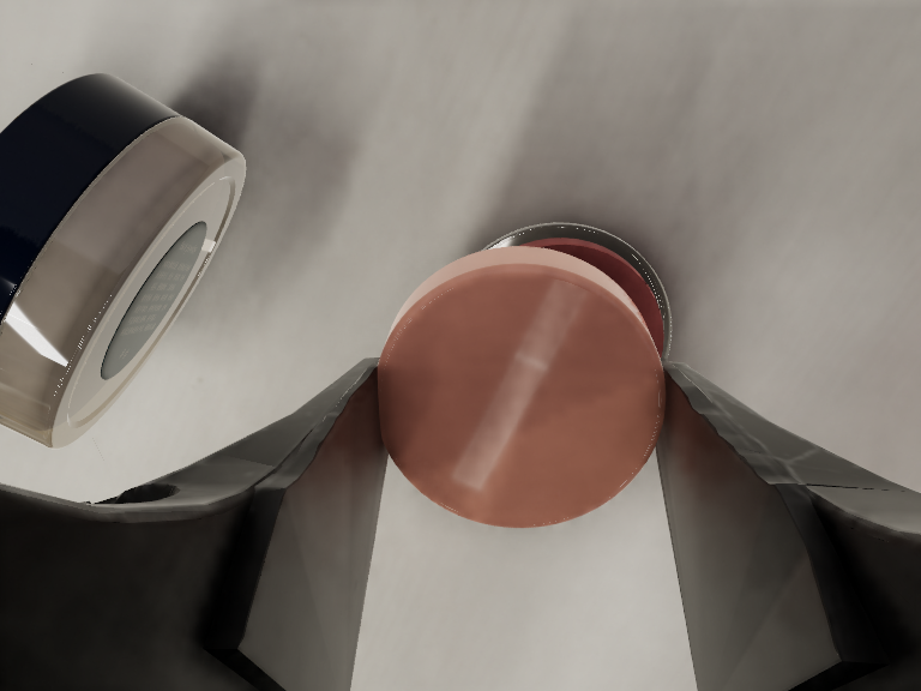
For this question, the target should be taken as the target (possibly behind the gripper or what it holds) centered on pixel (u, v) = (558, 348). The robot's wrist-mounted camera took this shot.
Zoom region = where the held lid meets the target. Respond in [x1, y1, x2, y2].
[190, 60, 710, 580]
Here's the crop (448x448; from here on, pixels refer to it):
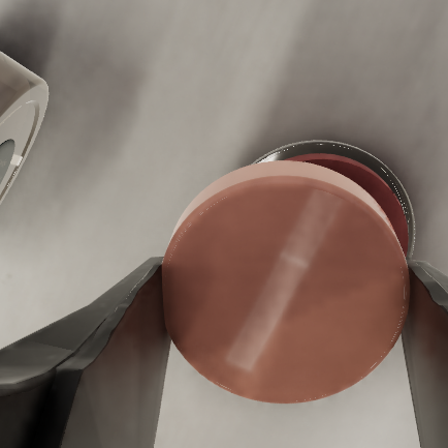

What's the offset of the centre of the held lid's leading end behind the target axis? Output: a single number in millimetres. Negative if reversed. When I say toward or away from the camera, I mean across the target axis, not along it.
-3.0

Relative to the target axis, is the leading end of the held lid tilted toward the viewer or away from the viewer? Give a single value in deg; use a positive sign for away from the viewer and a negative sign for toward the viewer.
1

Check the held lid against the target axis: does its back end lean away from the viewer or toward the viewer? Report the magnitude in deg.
1° toward

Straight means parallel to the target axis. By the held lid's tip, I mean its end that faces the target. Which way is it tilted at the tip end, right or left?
right

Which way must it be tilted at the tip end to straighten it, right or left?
left

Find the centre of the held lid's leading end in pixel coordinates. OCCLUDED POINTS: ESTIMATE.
[282, 275]

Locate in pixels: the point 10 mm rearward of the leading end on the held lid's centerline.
[282, 293]

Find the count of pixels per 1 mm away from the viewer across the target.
3.5

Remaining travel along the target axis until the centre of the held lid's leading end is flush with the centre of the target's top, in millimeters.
17.4 mm

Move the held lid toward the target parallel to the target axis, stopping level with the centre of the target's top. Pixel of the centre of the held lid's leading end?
[277, 248]

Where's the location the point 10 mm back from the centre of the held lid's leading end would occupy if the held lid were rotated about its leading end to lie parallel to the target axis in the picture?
[285, 293]

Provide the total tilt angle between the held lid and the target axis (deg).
4
